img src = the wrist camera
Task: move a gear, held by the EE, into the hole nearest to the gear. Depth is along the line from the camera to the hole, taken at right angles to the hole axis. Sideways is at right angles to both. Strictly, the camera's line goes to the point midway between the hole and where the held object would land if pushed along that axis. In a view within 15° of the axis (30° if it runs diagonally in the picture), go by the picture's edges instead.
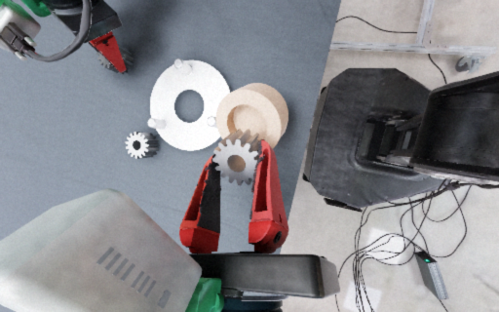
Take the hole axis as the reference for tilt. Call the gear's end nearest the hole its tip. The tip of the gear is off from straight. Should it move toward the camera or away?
toward

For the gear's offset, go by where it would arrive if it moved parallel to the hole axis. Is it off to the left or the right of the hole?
right

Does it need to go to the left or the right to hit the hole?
left

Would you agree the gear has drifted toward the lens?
No

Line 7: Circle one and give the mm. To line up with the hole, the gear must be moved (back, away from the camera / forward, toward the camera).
Forward, toward the camera, 4 mm
